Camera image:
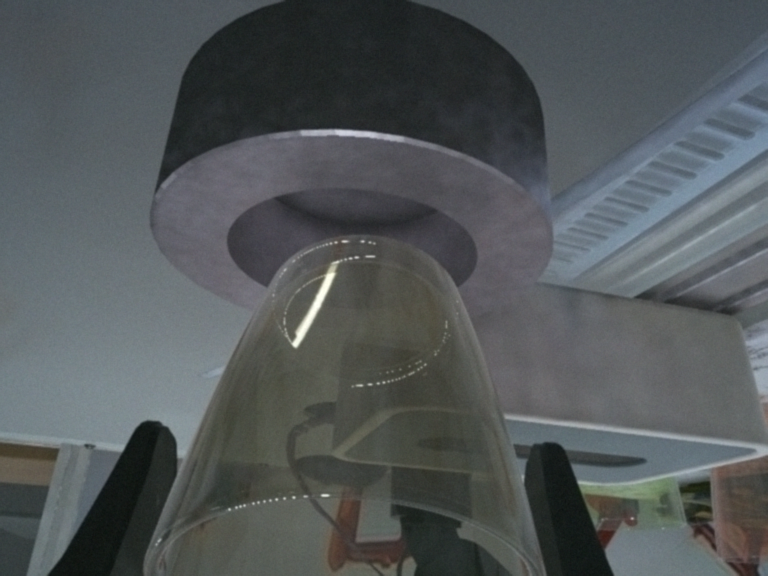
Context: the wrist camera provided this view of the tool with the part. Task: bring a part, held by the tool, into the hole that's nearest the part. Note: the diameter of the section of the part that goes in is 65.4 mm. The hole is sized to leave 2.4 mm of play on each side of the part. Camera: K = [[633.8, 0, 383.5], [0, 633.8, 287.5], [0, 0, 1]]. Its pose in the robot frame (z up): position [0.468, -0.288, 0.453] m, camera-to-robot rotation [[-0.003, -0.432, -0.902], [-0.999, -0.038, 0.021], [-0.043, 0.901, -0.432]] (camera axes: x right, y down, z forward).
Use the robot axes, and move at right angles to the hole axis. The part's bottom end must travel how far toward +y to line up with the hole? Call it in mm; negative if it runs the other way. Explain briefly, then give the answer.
Move to the right ≈ -4.1 mm, along [-0.07, -1.00, 0.00]
Move away from the viewer ≈ -4.3 mm, along [-1.00, 0.07, 0.00]
y: -4.1 × -1.0 + -4.3 × 0.07 = 3.8 mm
Answer: 3.8
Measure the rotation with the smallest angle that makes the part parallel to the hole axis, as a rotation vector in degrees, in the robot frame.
[-1, -24, 0]
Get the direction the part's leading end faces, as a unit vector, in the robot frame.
[-0.40, 0.02, -0.91]
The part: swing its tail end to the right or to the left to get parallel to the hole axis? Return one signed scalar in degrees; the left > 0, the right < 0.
-1
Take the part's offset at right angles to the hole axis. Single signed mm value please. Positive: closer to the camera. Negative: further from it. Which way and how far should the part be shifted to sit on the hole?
4.3
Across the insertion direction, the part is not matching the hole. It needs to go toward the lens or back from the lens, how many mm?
Toward the lens, 4.3 mm.
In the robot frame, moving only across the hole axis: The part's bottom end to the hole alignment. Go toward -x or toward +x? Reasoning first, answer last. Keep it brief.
Move to the right ≈ -4.1 mm, along [-0.07, -1.00, 0.00]
Move away from the viewer ≈ -4.3 mm, along [-1.00, 0.07, 0.00]
x: -4.1 × -0.07 + -4.3 × -1.0 = 4.6 mm
Answer: +x
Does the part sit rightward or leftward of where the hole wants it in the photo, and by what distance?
Rightward, 4.1 mm
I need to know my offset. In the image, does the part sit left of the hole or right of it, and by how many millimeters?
Right of it, 4.1 mm
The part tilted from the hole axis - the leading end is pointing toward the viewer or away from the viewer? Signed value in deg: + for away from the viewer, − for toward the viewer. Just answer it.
24
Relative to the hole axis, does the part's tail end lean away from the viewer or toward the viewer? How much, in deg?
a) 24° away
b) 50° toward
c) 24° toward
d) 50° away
c
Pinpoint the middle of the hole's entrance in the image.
[352, 259]
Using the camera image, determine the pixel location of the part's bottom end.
[364, 311]
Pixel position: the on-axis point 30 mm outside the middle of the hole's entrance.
[345, 359]
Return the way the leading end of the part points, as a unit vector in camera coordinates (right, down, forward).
[0.02, -0.65, 0.76]
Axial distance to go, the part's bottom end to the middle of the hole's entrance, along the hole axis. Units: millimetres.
13.9 mm
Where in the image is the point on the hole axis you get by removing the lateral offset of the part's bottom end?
[349, 304]
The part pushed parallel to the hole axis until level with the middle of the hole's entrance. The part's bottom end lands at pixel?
[366, 267]
